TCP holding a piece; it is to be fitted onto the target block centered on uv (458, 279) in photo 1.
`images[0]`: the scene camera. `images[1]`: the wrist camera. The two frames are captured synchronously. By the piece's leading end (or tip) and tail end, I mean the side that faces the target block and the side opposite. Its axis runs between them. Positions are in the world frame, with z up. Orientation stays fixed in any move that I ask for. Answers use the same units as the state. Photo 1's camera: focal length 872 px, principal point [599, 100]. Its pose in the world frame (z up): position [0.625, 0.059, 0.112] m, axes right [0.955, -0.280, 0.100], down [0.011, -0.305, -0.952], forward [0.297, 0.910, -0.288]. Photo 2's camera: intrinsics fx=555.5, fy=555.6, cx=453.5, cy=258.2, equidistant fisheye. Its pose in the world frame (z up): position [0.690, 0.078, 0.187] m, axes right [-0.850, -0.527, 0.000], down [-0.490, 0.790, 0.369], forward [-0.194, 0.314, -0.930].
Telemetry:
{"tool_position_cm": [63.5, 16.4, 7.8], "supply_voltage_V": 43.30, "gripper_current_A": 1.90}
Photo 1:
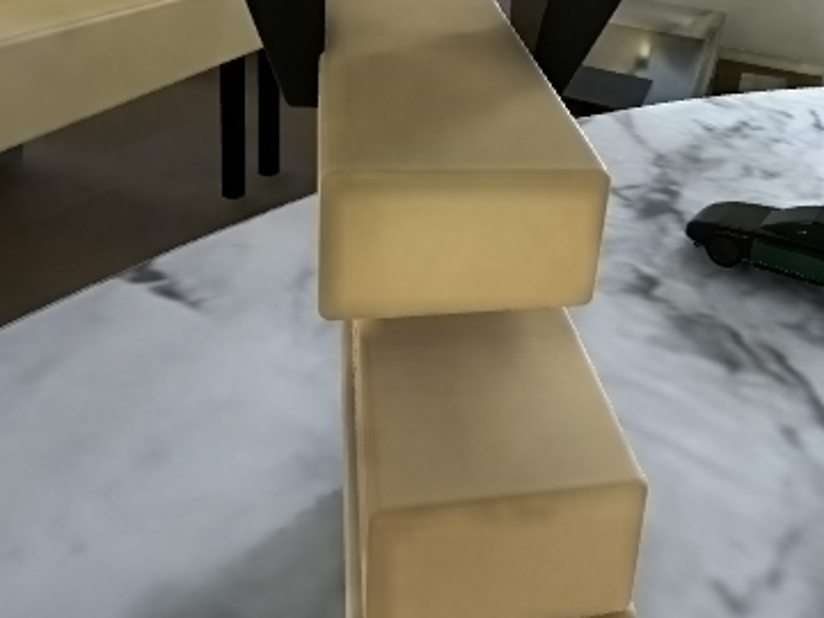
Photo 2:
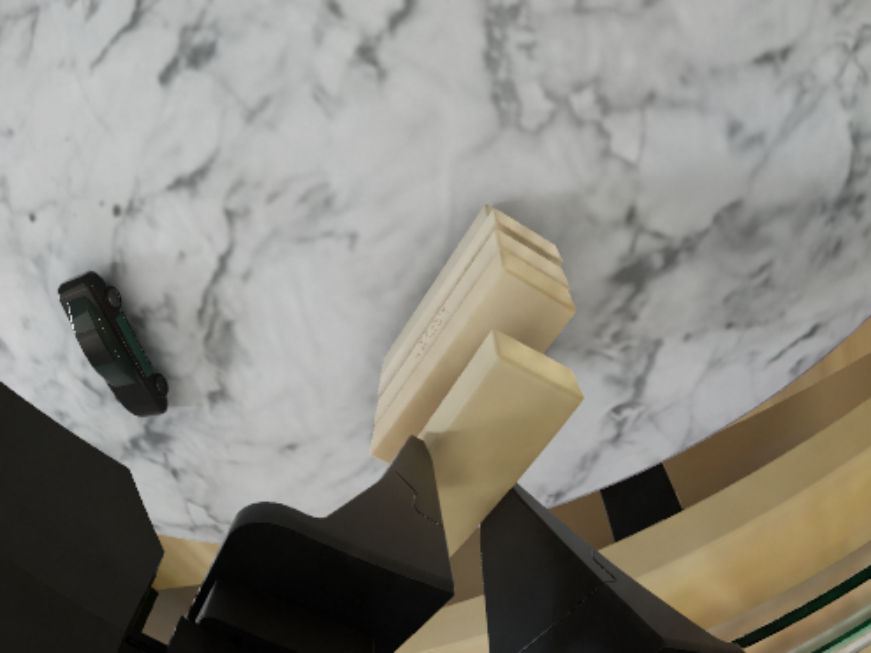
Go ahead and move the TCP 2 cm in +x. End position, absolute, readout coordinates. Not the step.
[65.5, 16.4, 7.8]
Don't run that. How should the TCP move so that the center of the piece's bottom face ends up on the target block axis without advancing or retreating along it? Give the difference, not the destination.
[0.4, -1.2, 0.0]
